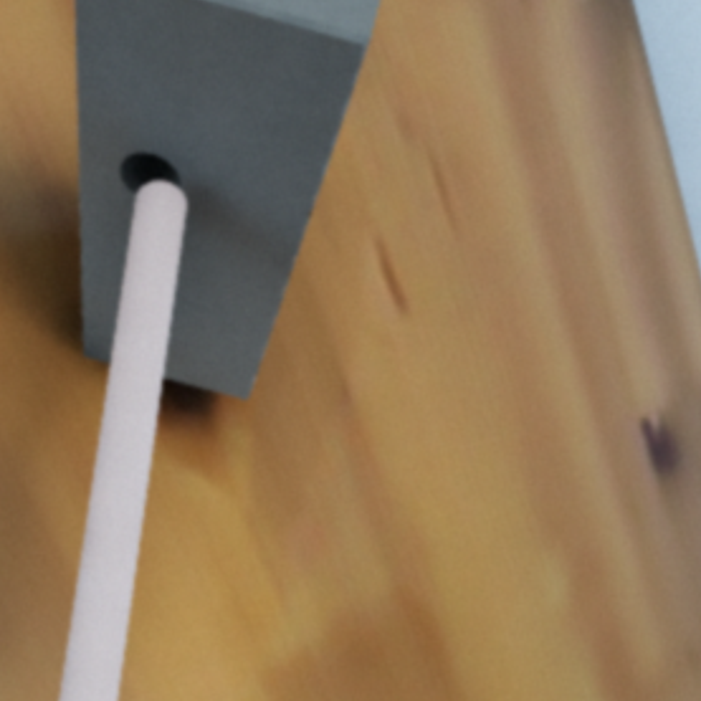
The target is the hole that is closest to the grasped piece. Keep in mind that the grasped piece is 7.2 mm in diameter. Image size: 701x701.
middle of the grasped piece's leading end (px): (161, 199)
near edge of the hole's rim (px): (155, 155)
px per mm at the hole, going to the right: 7.2
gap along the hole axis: 3.6 mm
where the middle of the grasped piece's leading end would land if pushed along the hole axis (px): (167, 176)
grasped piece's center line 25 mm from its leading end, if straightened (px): (119, 362)

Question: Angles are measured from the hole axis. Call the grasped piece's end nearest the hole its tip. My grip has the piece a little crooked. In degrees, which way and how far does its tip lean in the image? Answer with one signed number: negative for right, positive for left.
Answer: 5°

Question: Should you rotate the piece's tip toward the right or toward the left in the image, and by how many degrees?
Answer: Toward the right, 5°

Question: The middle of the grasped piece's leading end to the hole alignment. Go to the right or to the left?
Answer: left

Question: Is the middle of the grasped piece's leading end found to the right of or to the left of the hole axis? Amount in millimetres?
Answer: 2.3 mm right

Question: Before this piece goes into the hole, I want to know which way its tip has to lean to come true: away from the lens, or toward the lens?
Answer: Toward the lens

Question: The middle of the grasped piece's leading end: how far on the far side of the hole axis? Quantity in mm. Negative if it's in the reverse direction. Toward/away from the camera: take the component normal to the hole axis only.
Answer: -1.5

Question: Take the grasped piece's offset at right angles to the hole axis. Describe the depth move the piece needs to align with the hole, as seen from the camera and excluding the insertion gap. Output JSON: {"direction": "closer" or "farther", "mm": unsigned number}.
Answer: {"direction": "farther", "mm": 1.5}
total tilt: 7 deg
